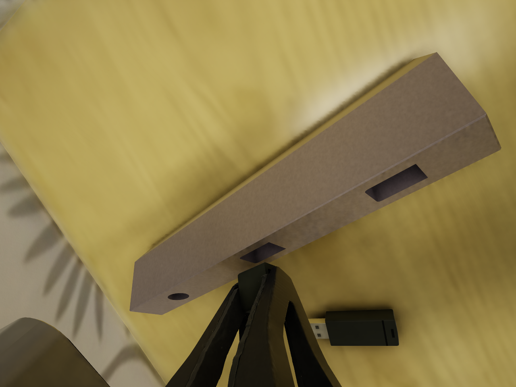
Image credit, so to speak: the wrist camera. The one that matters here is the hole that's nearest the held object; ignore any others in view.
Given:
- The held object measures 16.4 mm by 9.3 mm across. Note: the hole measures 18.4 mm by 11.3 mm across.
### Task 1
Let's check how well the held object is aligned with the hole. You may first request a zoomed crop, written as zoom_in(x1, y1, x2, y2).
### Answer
zoom_in(210, 220, 310, 320)
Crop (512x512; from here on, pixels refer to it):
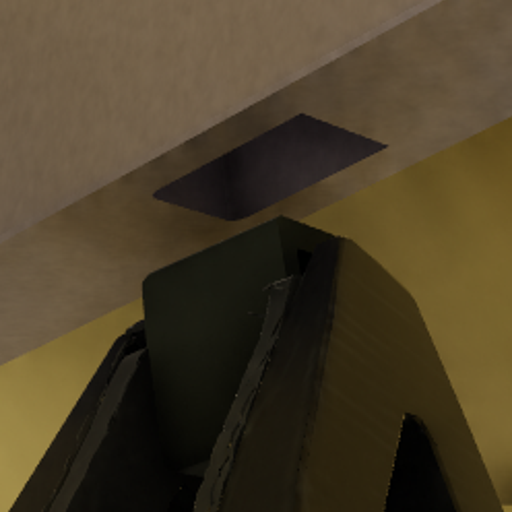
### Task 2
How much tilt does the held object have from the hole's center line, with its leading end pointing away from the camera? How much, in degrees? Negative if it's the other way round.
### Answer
-1
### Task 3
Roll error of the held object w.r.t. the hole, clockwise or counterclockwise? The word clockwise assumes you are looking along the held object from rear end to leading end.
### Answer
Clockwise
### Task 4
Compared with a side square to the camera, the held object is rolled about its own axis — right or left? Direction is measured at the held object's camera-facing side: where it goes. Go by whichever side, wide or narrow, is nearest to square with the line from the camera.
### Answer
Left
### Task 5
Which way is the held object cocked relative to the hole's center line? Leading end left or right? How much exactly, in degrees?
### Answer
Left, 1 degree
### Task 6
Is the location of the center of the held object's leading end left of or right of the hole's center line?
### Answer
Left
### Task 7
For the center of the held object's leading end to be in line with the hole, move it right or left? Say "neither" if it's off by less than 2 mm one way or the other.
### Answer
Right
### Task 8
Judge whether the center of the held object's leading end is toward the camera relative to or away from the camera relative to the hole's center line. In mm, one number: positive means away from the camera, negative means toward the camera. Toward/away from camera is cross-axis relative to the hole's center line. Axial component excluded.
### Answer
10
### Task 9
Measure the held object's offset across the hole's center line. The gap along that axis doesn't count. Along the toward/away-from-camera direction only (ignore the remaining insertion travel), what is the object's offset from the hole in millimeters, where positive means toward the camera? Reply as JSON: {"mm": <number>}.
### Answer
{"mm": -10}
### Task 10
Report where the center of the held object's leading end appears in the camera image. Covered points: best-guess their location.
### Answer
(236, 255)
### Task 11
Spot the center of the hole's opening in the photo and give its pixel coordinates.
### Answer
(266, 171)
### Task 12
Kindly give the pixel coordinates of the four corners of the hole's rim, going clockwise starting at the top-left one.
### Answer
(145, 196), (301, 113), (389, 146), (235, 223)
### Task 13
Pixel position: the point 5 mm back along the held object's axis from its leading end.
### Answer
(244, 309)
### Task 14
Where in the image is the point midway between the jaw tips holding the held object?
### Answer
(262, 327)
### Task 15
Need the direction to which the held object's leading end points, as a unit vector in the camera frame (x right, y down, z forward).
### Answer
[-0.15, -0.81, 0.56]
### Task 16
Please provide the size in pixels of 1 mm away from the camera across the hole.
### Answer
4.8
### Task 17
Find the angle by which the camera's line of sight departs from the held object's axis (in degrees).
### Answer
69 degrees
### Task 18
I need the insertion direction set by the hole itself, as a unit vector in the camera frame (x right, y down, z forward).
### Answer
[-0.12, -0.81, 0.57]
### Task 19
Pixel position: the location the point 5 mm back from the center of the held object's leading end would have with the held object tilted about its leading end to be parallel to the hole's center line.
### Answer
(243, 309)
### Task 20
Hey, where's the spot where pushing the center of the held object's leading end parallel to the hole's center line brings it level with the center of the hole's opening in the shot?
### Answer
(232, 221)
